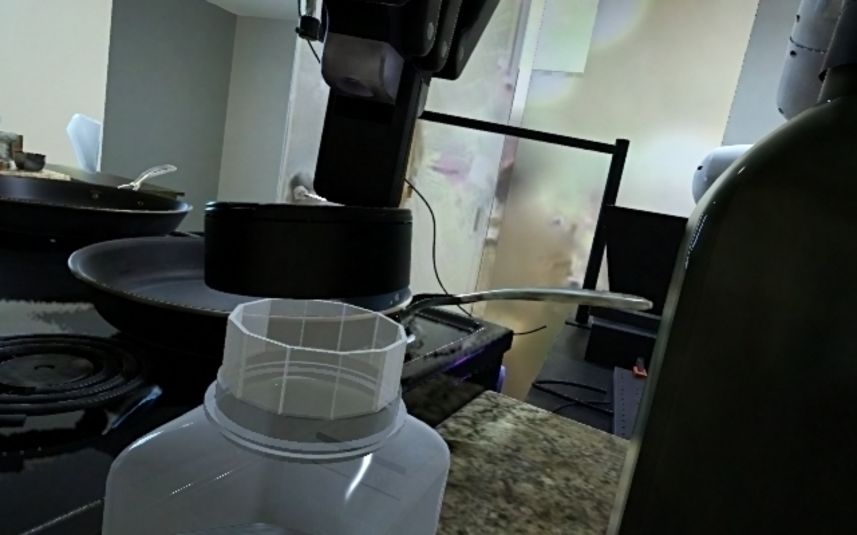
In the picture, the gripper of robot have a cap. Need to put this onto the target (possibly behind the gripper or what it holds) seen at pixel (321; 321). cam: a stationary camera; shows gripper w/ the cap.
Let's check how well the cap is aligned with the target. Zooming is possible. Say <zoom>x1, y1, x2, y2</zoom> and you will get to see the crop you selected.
<zoom>170, 60, 600, 490</zoom>
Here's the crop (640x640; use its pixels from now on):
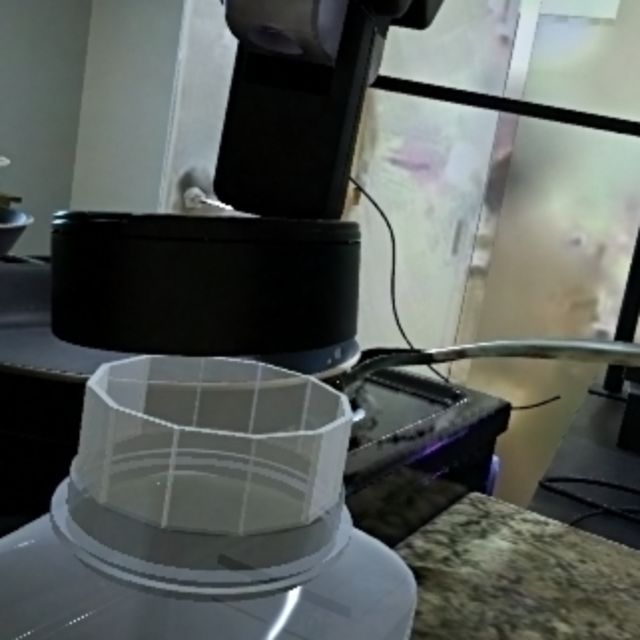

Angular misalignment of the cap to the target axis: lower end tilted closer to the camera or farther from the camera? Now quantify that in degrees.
closer, 4 deg

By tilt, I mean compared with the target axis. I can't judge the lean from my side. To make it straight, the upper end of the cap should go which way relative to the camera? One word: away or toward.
toward

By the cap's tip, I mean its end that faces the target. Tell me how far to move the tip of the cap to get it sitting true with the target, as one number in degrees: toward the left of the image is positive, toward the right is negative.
7°

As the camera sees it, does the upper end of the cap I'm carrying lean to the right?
No

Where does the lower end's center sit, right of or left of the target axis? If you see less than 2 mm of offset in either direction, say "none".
left

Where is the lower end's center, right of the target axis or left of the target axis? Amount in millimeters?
left, 4 mm

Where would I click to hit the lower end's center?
(210, 331)

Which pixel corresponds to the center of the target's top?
(225, 390)

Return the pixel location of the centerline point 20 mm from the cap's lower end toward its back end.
(212, 224)

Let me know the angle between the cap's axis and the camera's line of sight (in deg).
81 deg

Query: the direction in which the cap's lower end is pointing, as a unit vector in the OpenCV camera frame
[-0.04, 0.99, 0.12]

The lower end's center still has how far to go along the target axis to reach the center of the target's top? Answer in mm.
10 mm

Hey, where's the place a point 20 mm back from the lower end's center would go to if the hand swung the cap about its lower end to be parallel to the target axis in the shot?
(225, 226)

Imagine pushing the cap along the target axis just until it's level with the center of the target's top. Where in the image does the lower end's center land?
(203, 383)
